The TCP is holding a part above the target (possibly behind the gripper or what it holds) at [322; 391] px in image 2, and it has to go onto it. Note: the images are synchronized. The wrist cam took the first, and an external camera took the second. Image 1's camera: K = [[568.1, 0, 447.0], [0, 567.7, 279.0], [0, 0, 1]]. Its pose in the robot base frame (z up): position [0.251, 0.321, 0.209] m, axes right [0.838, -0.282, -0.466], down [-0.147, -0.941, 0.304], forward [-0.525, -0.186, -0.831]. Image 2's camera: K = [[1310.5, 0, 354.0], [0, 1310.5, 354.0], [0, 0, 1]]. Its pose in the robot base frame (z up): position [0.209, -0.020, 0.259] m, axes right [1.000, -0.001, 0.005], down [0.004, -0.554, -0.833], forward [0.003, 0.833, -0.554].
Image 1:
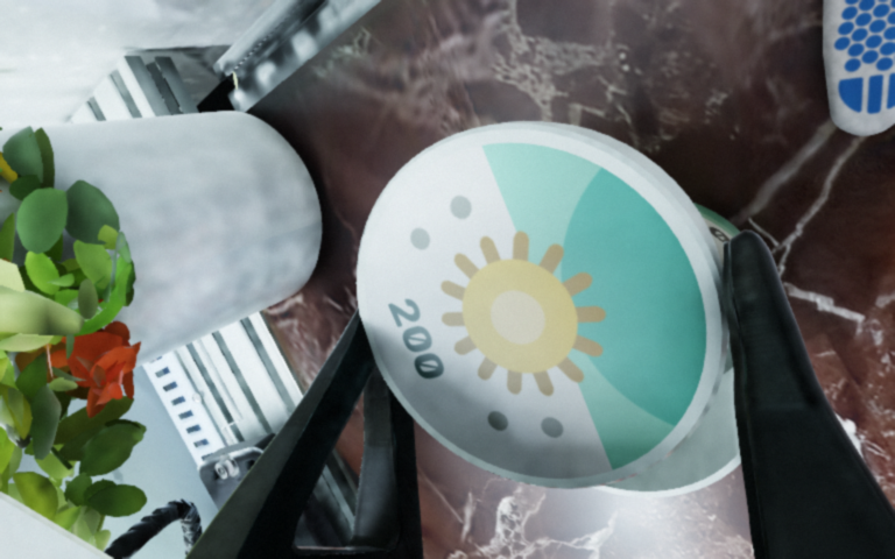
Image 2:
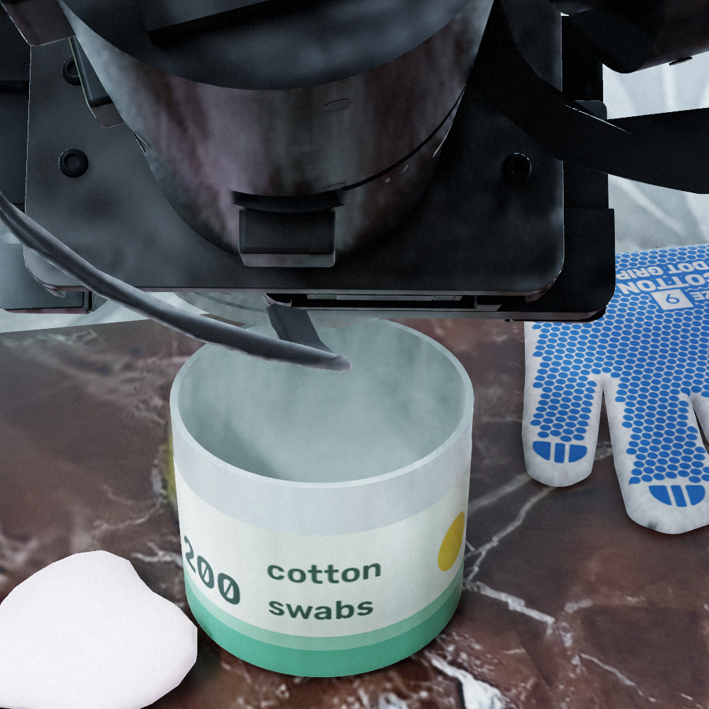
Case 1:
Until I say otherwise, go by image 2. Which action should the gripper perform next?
Shift the part 3.8 mm right and 32.1 mm towards the camera. Then guide it straight on.
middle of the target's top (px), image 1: x=610, y=376
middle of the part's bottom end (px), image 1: x=535, y=299
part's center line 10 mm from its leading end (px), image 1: x=520, y=315
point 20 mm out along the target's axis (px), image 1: x=592, y=411
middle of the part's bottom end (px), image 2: x=305, y=247
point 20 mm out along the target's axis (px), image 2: x=321, y=325
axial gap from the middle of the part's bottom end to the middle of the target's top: 24.4 mm
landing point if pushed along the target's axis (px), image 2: x=306, y=324
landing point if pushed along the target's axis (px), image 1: x=566, y=269
